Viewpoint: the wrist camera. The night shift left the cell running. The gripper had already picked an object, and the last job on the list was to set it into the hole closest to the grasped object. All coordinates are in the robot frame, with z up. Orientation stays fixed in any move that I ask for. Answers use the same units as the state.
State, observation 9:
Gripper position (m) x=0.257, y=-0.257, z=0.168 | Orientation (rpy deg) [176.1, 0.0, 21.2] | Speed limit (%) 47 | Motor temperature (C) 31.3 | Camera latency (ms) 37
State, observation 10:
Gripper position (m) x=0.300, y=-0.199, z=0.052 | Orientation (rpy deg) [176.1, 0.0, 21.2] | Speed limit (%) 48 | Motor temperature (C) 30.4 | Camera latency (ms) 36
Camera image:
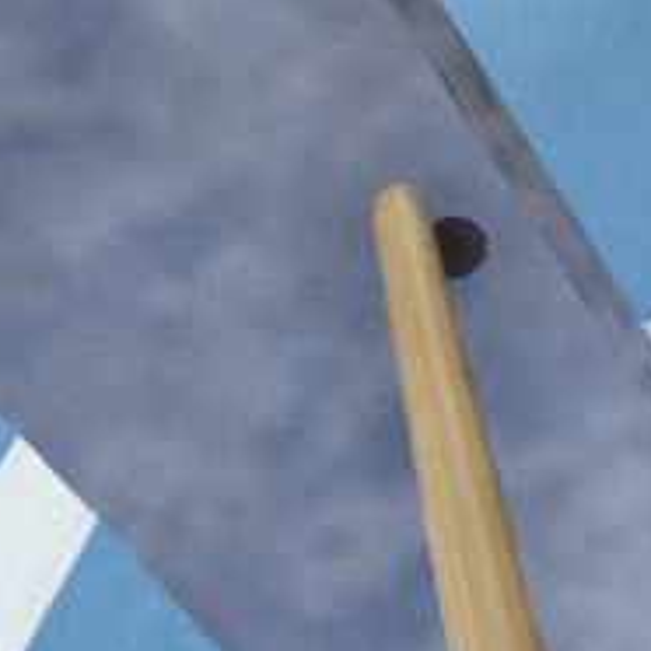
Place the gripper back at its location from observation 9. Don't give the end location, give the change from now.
x=-0.043, y=-0.058, z=0.116
